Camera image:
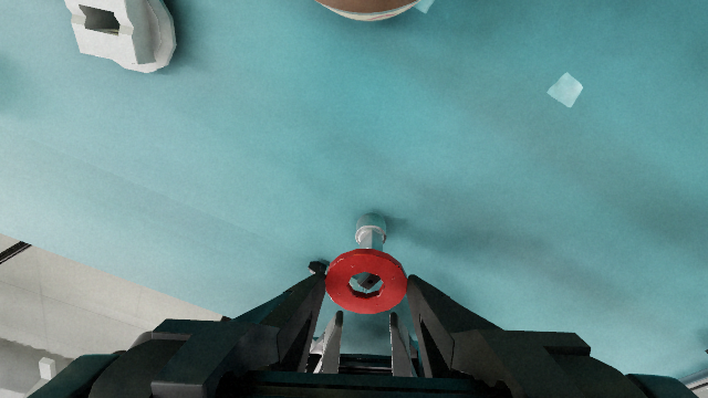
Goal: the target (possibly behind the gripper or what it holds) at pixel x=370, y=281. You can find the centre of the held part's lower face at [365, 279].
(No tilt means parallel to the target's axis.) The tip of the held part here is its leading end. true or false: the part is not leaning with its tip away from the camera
false
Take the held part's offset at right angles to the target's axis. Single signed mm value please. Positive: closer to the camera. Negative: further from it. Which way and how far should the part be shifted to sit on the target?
-7
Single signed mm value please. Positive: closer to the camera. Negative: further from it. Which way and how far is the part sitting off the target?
7
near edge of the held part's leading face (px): [366, 247]
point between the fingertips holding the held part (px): [365, 287]
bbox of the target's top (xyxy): [357, 272, 382, 290]
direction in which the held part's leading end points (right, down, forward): [0.06, -0.48, 0.88]
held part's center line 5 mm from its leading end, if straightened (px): [365, 286]
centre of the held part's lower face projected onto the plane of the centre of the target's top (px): [366, 272]
